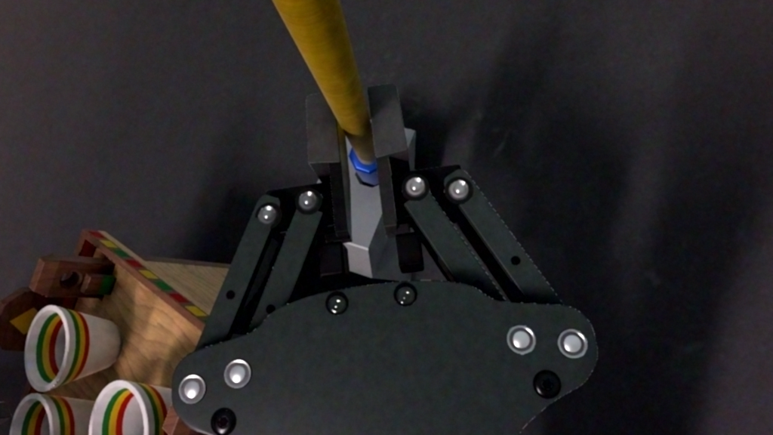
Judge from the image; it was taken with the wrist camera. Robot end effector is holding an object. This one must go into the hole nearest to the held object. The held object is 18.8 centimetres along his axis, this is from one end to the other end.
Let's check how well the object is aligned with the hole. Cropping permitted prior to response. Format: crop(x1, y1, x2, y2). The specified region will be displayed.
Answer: crop(240, 80, 450, 290)
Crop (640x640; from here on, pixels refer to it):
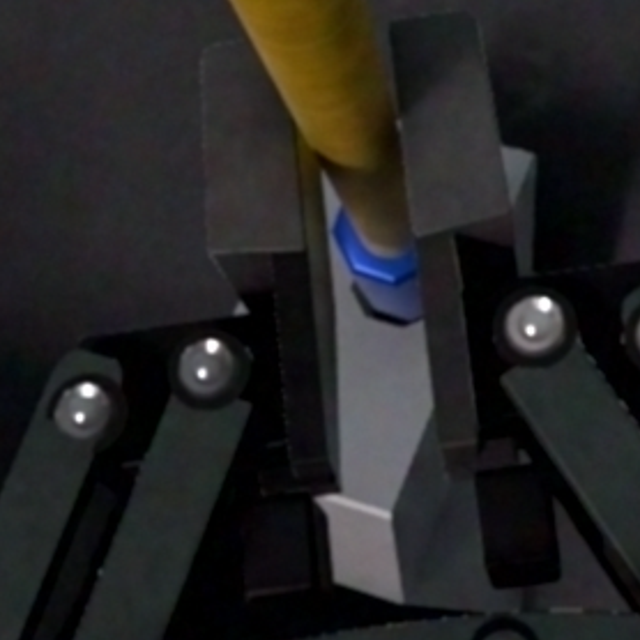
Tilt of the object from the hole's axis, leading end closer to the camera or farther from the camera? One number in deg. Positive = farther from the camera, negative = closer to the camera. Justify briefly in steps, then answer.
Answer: Leading end at (408, 271)
50 mm back along its center line: (385, 213)
If it were straight, that would be at (386, 43)
The difference has a component of 143.5 px closer to the camera
At about 6.73 px/mm, that's 143.5 / 6.73 = 21.3 mm
Its tail end leans asin(21.3 / 50) = 25° that way, so its leading end points farther from the camera
Answer: 25
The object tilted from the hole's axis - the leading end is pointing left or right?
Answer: Right
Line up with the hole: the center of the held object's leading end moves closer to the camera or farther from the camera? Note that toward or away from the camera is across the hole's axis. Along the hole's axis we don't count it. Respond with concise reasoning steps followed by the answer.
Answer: Leading end at (408, 271), hole at (400, 284)
Gap along the axis ≈ 15.8 mm
Pushed straight in, it lands at (413, 325)
Its miss has a component of 42.4 px closer to the camera
Scale that way ≈ 5.31 px/mm
Offset = 42.4 / 5.31 = 8.0 mm
Answer: Farther
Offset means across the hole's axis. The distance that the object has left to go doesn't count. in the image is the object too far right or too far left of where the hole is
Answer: too far right
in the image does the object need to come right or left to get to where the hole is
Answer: left
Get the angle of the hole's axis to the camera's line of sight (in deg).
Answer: 33°
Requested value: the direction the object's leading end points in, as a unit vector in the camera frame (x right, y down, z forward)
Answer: [0.03, 0.04, 1.00]
